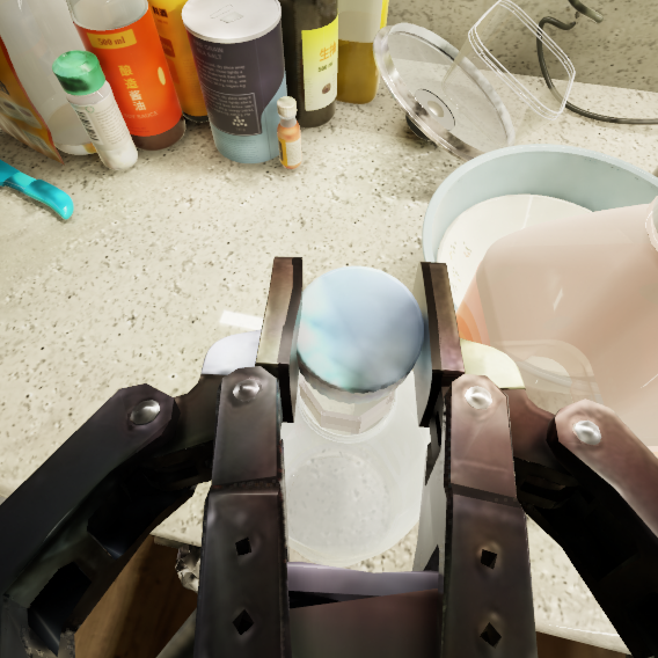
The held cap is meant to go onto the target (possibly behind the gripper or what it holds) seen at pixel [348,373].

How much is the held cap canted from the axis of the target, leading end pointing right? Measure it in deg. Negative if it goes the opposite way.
-1
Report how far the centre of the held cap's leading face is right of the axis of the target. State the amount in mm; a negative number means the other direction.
+0.5
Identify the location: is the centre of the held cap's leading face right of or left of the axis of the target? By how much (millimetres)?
0.5 mm right
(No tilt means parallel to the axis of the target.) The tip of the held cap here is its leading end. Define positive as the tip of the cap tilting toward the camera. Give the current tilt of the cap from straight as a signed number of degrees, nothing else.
-9
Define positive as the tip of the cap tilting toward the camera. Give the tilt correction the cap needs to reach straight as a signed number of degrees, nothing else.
9
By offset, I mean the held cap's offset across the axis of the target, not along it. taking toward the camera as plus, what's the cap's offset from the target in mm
-6.4 mm
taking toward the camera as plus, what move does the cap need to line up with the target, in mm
+6.4 mm
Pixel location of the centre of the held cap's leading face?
x=354, y=343
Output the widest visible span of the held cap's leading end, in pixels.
123
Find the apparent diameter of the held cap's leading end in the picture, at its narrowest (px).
117
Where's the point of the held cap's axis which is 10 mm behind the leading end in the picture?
x=356, y=331
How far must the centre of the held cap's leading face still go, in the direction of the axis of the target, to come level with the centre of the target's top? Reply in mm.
5.4 mm
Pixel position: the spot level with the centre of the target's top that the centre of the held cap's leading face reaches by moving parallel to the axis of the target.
x=353, y=351
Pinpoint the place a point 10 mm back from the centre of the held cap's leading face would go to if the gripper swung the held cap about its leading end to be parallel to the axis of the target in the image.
x=356, y=325
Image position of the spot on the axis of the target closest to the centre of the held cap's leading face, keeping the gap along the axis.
x=349, y=365
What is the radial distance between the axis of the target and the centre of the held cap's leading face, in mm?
6.4
